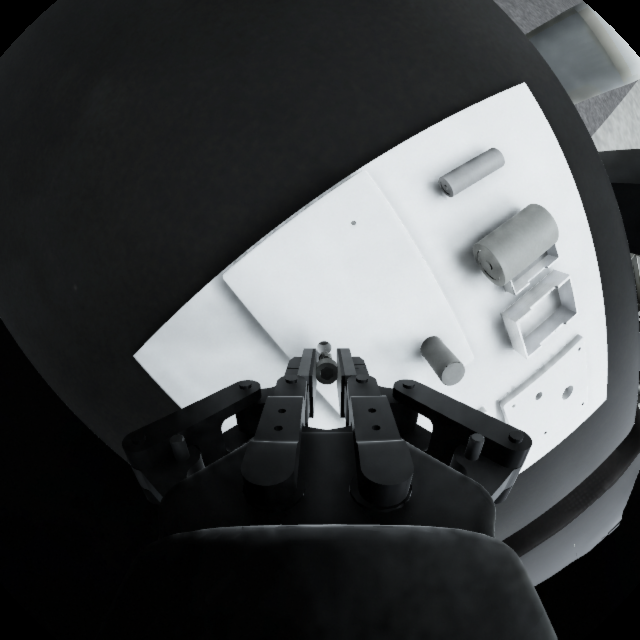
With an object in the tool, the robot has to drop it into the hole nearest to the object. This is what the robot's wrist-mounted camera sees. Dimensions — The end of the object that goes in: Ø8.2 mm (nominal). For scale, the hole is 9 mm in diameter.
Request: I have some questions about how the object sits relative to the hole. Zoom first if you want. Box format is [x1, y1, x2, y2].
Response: [270, 310, 370, 410]
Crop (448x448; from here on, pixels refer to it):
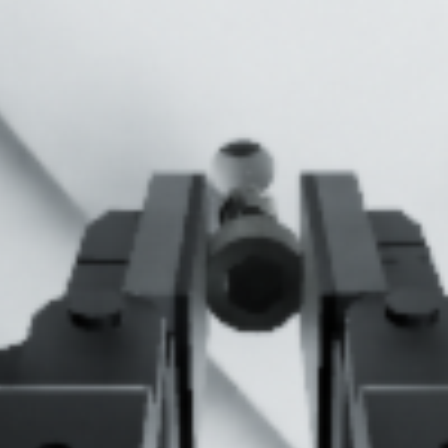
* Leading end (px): [248, 212]
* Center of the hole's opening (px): [242, 170]
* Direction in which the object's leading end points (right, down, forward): [-0.01, -0.18, 0.98]
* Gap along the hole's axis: 4.2 mm
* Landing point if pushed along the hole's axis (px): [247, 198]
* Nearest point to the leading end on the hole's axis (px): [242, 183]
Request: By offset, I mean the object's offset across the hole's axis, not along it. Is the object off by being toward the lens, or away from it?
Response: Away from the lens, 4.6 mm.
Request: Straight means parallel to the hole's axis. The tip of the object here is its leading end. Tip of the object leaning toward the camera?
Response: No
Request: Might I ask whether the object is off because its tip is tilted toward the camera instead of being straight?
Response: No
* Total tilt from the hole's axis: 9°
